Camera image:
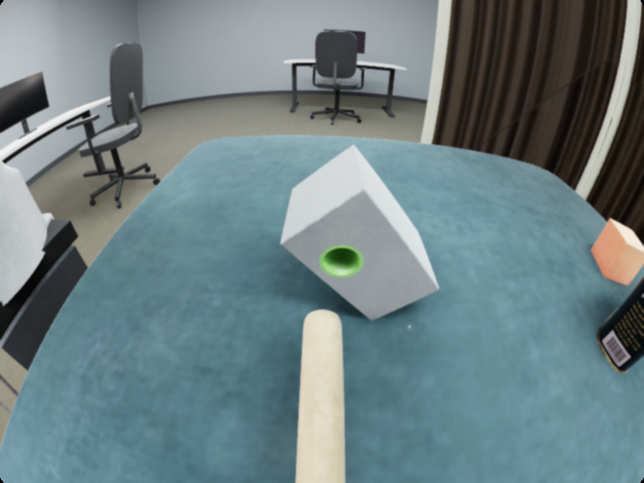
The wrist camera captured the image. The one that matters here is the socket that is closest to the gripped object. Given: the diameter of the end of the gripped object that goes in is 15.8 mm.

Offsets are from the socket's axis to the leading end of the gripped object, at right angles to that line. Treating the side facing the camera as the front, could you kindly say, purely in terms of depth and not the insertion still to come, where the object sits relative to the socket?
Behind it

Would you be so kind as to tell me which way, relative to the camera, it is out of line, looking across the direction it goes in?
Away from the camera

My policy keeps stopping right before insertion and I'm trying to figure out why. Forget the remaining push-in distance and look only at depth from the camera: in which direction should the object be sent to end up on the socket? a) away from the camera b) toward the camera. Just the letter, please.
b

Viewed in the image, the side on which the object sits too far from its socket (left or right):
Left

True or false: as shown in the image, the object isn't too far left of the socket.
False
